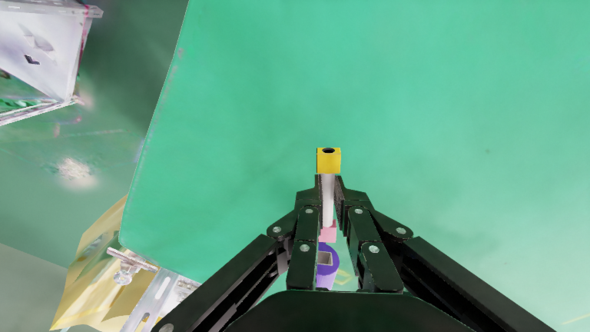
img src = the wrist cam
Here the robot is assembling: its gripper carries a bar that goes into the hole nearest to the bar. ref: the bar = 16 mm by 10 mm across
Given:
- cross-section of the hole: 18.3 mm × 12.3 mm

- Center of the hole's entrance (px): [321, 257]
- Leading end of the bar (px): [325, 238]
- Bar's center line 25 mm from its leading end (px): [326, 216]
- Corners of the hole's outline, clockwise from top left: [310, 250], [330, 252], [331, 264], [311, 262]
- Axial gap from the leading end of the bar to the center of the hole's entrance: 23.3 mm
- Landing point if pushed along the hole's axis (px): [321, 255]
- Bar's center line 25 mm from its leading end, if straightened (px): [331, 216]

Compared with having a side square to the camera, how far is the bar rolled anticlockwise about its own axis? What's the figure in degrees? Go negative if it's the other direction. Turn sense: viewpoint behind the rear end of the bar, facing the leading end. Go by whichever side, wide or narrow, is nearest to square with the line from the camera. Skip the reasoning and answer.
2

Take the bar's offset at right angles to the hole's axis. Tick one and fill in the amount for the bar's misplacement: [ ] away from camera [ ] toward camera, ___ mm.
Away from camera, 2.3 mm

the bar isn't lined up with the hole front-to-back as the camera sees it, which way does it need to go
forward, toward the camera

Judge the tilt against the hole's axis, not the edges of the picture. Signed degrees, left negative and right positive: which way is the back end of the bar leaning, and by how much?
-9°

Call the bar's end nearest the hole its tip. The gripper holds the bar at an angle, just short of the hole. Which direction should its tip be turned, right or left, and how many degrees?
Left, 9 degrees

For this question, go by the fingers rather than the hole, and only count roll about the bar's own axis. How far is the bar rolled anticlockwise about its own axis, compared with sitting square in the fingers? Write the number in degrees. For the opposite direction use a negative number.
-2

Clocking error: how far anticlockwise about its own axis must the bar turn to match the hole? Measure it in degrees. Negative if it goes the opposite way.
3
